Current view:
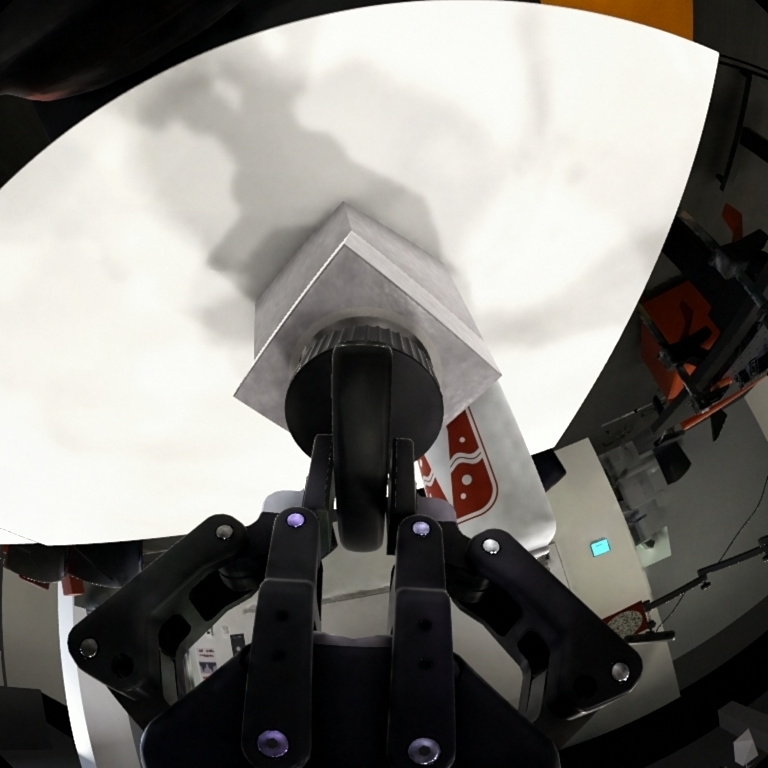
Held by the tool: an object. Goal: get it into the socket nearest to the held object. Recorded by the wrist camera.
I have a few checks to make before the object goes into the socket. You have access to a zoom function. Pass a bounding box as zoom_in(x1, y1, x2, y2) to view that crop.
zoom_in(170, 270, 480, 580)
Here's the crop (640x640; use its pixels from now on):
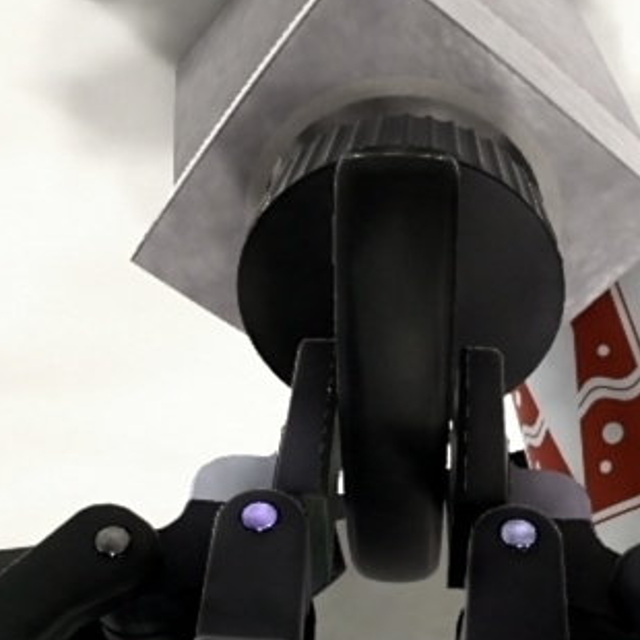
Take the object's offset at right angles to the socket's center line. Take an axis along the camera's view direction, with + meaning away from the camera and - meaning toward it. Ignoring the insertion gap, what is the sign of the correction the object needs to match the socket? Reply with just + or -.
+
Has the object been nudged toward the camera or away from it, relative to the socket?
Toward it
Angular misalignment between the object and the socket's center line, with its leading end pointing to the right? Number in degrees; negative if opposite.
-1
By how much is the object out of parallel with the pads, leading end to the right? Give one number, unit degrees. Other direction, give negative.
-1
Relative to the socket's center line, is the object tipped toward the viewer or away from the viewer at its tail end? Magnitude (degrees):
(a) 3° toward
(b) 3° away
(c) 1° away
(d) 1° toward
a
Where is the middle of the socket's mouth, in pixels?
[403, 227]
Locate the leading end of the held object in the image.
[402, 251]
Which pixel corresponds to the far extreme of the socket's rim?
[394, 337]
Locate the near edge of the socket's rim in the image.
[414, 95]
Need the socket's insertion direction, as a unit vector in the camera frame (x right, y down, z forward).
[0.00, -0.53, 0.85]
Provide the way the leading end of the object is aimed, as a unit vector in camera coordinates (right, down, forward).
[-0.02, -0.48, 0.88]
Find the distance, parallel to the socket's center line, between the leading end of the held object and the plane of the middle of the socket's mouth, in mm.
18.9 mm
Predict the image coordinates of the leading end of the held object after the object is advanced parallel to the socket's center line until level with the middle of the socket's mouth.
[405, 210]
